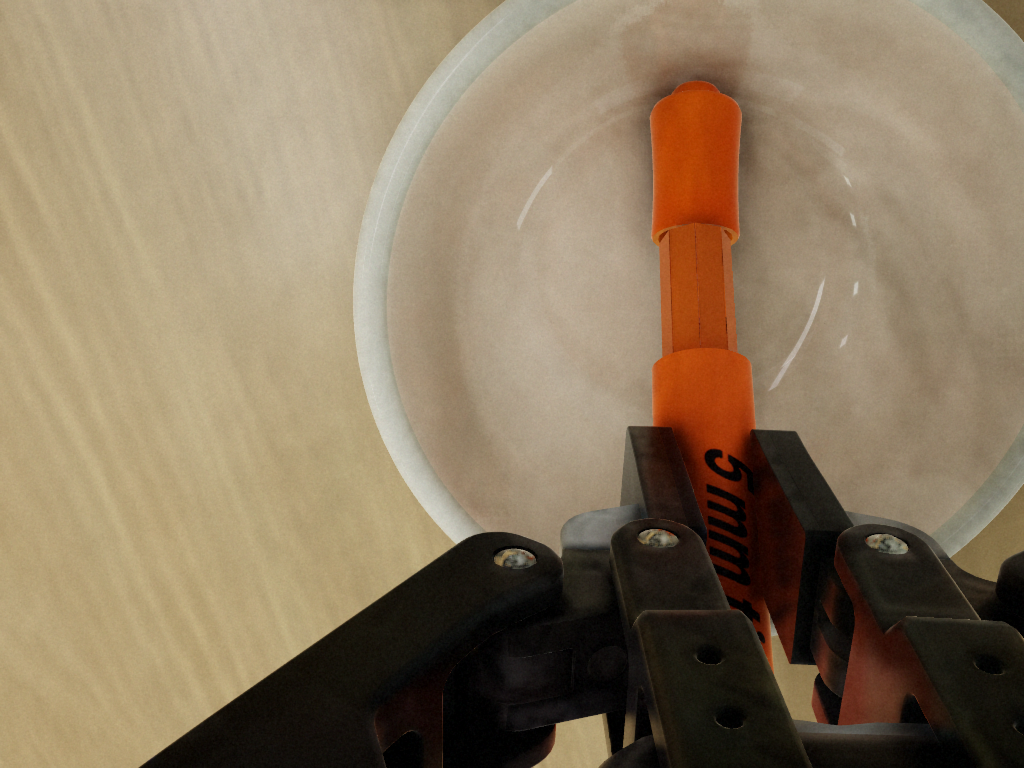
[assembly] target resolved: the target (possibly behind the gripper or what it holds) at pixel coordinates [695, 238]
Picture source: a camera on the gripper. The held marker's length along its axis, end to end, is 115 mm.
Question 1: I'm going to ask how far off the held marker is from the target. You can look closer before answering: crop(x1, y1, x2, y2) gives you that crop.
crop(480, 140, 860, 520)
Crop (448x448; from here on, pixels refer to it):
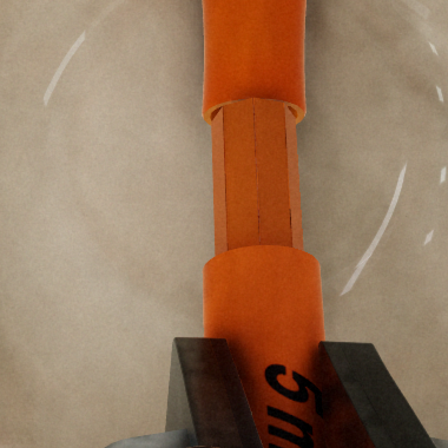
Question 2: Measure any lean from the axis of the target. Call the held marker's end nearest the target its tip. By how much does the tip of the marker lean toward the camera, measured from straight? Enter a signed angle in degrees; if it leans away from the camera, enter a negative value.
-12°
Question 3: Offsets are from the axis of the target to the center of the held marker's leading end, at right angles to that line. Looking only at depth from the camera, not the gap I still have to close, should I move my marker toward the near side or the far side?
Toward the far side.
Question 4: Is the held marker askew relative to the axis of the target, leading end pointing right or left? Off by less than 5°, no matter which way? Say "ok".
ok
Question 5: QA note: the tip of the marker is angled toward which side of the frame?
Left
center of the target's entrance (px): (253, 116)
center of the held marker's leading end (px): (253, 120)
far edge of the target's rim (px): (253, 131)
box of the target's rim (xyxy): [210, 100, 297, 130]
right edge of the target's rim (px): (298, 115)
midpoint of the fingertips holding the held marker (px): (266, 403)
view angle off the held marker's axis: 58°
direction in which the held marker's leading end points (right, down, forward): [0.04, -0.91, 0.41]
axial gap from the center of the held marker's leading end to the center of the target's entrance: 4.4 mm
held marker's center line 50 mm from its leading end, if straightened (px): (251, 427)
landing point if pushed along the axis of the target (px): (253, 95)
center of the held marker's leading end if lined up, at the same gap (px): (253, 140)
